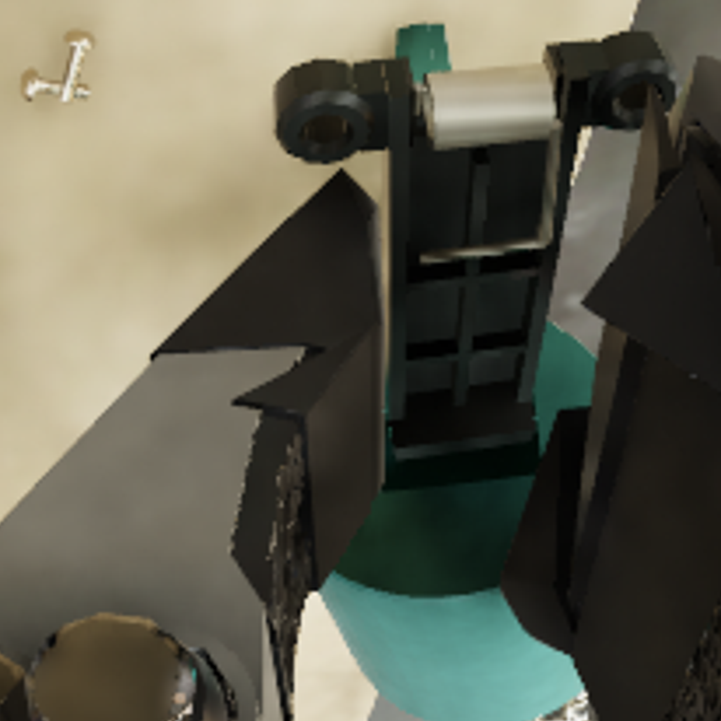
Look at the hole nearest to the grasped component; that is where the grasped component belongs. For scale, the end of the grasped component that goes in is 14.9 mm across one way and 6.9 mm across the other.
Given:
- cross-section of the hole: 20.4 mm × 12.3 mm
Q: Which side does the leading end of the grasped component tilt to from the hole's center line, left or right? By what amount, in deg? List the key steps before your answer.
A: Leading end at x=457, y=423
30 mm back along its center line: x=475, y=242
If it were straight, that would be at x=412, y=224
The difference has a component of 56.8 px right
At about 11.79 px/mm, that's 56.8 / 11.79 = 4.8 mm
Its rear end leans asin(4.8 / 30) = 9° that way, so its leading end points left
Answer: 9 deg left
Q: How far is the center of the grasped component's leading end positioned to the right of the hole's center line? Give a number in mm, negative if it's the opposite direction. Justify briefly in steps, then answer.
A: Leading end at x=457, y=423, hole at x=443, y=437
Gap along the axis ≈ 3.7 mm
Pushed straight in, it lands at x=462, y=442
Its miss has a component of 17.0 px right
Scale that way ≈ 9.26 px/mm
Offset = 17.0 / 9.26 = 1.8 mm
Answer: 1.8
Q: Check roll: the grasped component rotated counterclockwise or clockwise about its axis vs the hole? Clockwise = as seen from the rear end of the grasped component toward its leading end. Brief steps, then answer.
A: Across its leading end, its midline runs from x=388, y=432 to x=526, y=413
Matched to the hole, that would run from x=387, y=424 to x=528, y=420
So it's rolled about 7° counterclockwise
Answer: counterclockwise
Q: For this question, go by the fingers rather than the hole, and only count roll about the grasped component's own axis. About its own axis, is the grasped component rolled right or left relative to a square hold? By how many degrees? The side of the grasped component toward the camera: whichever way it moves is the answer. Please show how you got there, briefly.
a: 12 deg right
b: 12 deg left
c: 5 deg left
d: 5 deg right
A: Across its leading end, its midline runs from x=388, y=432 to x=526, y=413
Square in the fingers, that would run from x=387, y=419 to x=528, y=426
So it's rolled about 12° right
Answer: a
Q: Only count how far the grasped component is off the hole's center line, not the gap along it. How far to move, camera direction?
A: 1.1 mm away from the camera.
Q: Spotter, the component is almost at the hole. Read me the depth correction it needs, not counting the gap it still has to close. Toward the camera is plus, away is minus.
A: -1.1 mm
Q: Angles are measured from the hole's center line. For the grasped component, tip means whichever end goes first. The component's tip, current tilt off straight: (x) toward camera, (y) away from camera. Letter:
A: y
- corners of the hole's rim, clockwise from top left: x=351, y=403, x=531, y=380, x=543, y=473, x=351, y=495
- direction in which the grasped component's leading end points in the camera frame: [-0.01, 0.70, 0.71]
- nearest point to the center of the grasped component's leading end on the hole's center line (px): x=438, y=418
